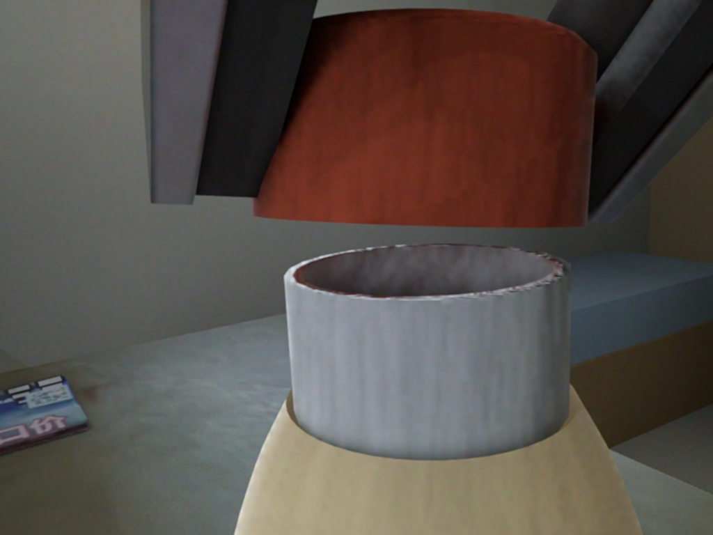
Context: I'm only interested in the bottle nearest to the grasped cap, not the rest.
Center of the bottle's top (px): (425, 266)
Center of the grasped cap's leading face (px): (415, 218)
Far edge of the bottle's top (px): (423, 243)
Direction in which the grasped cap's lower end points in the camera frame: [-0.03, 0.99, 0.11]
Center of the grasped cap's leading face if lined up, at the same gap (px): (423, 216)
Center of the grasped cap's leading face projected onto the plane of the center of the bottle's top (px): (417, 269)

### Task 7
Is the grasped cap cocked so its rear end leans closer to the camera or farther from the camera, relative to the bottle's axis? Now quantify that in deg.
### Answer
5 degrees farther

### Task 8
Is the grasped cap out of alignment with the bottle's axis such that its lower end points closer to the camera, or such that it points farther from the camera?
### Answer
Closer

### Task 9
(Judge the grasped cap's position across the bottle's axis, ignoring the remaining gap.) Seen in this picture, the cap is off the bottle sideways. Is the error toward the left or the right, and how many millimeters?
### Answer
Toward the left, 1.0 mm

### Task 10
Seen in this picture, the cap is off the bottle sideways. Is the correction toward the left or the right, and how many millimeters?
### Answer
Toward the right, 1.0 mm

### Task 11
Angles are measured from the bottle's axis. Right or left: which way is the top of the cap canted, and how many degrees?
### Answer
Right, 4 degrees

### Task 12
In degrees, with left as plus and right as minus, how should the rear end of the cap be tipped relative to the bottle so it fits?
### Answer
+4°

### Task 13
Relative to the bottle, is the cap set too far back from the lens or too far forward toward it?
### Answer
Too far forward toward the lens, 1.9 mm.

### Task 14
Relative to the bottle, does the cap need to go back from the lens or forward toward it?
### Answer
Back from the lens, 1.9 mm.
